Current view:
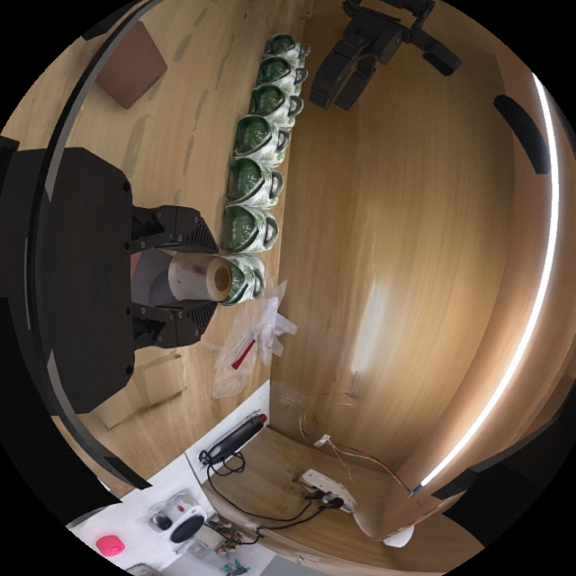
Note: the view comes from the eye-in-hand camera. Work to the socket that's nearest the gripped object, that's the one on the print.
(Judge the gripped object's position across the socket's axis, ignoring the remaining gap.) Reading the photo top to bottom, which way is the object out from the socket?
Toward the top
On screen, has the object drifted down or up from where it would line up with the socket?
Up
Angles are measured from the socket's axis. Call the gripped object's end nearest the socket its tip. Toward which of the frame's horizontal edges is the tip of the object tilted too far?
Toward the bottom edge
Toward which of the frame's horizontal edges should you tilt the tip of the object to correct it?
Toward the top edge
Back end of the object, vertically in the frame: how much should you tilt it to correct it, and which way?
13°, down
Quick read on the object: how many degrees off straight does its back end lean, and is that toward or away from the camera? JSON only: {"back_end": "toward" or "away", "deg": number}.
{"back_end": "away", "deg": 4}
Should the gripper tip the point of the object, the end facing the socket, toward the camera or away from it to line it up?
Away from it
